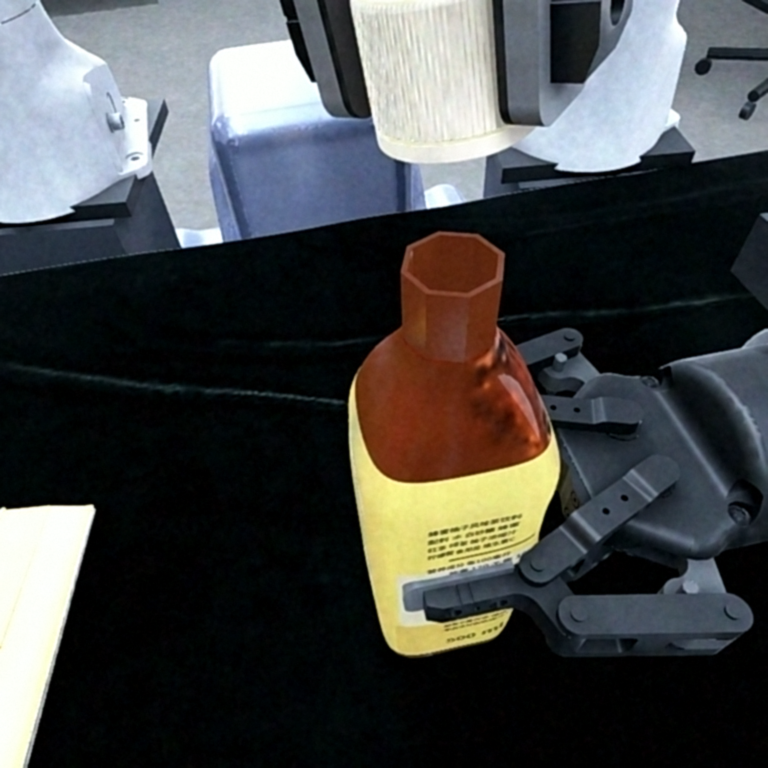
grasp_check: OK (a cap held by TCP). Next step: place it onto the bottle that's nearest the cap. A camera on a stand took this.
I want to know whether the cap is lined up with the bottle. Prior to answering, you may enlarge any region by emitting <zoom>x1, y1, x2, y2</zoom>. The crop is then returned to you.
<zoom>260, 0, 670, 410</zoom>
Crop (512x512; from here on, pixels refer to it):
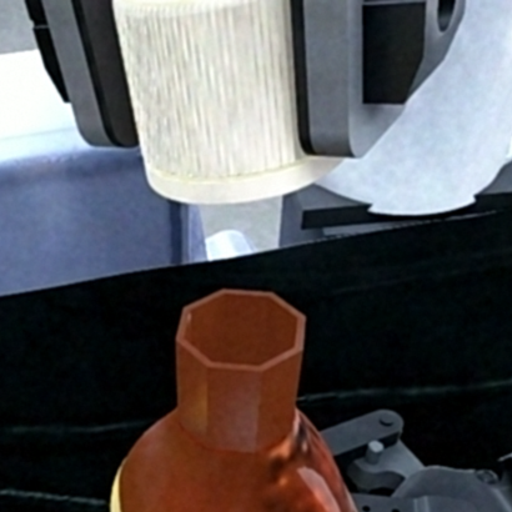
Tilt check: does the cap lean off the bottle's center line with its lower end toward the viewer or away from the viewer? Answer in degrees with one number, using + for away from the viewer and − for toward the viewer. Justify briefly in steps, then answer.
If it were straight, the cap would be seen about 63° from end-on
It's seen about 68° from end-on
Its upper end leans 68 - 63 = 5° away from the viewer, so its lower end points toward the viewer
Final answer: -5
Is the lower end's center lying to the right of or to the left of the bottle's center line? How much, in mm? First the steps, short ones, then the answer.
Lower end at [247, 162], bottle at [241, 327]
Gap along the axis ≈ 31.1 mm
Pushed straight on, it lands at [240, 328]
Its miss has a component of 1.0 px to the left
Scale that way ≈ 5.5 px/mm
Offset = 1.0 / 5.5 = 0.2 mm
Final answer: left, 0.2 mm
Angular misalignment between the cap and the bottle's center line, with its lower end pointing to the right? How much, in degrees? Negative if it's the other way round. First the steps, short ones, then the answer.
Lower end at [247, 162]
20 mm back along its center line: [230, 11]
If it were straight, that would be at [254, 12]
The difference has a component of 23.8 px to the left
At about 7.68 px/mm, that's 23.8 / 7.68 = 3.1 mm
Its upper end leans asin(3.1 / 20) = 9° that way, so its lower end points to the right
Final answer: 9
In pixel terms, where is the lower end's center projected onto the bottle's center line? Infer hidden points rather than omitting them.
[248, 161]
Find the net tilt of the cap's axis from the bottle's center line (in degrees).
10 degrees
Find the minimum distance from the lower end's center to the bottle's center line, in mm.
0.3 mm
